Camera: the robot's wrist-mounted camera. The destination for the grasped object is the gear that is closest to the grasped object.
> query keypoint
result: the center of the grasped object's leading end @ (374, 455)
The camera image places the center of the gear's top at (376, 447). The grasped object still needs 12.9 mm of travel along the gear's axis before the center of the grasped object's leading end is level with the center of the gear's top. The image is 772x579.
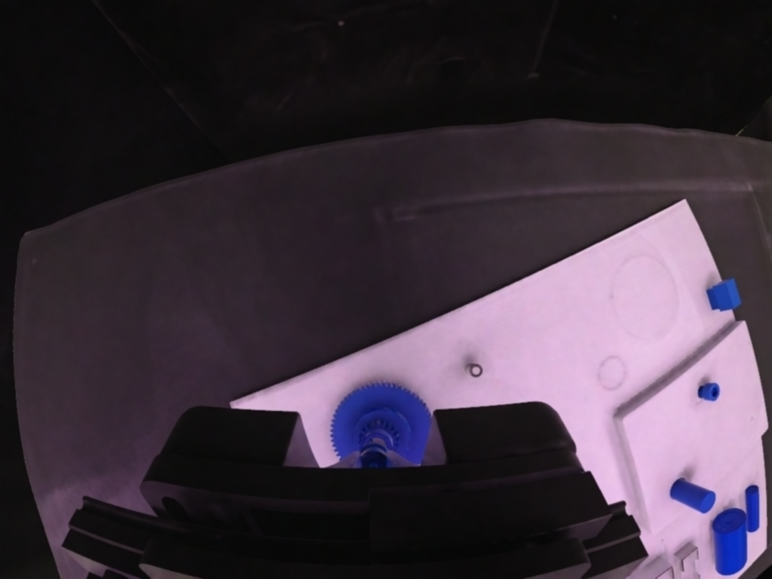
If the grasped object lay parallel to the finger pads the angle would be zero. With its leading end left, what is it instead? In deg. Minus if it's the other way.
0
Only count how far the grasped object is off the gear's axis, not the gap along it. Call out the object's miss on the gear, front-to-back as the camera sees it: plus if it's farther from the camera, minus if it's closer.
+0.9 mm
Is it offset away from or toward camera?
Away
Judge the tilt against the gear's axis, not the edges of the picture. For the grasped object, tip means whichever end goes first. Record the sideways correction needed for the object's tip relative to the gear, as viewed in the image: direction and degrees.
Right, 5°
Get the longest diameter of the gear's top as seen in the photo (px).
30
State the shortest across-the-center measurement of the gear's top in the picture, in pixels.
28
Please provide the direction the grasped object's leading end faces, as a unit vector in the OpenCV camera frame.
[-0.02, 0.16, 0.99]
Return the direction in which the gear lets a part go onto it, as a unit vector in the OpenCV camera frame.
[0.05, 0.17, 0.98]
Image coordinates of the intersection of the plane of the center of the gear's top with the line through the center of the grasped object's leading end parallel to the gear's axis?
(376, 449)
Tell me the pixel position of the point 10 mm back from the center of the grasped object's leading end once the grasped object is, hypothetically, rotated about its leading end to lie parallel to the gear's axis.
(372, 461)
